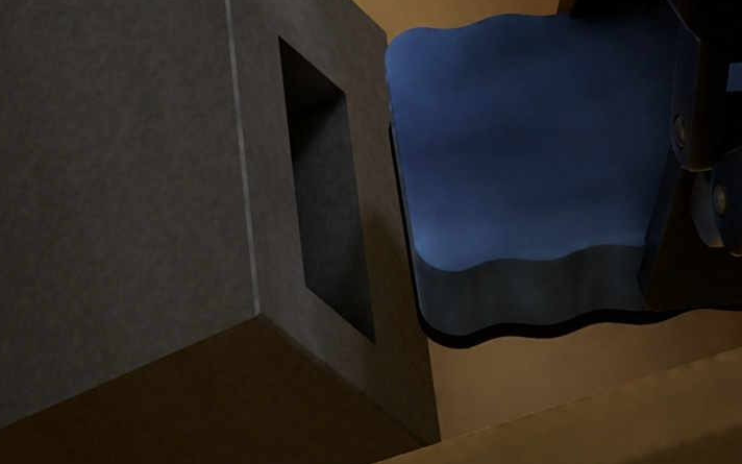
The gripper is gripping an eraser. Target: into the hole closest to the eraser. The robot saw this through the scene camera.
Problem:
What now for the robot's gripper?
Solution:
Swing the eraser's tail end 16° up in the image and 23° towards the camera, pivoting on its leading end. Shift the eraser 6 mm up in the image and 8 mm away from the camera. Then slide it straight in.
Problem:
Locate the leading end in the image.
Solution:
[399, 190]
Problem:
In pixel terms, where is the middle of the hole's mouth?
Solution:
[326, 186]
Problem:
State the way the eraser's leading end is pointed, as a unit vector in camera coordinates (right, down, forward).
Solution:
[-0.99, 0.14, -0.02]
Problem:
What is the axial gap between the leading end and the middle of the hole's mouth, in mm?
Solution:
15 mm
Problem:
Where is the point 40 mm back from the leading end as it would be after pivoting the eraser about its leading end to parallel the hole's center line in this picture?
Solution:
[610, 95]
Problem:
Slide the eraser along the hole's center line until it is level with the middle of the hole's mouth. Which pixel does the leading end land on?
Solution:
[323, 224]
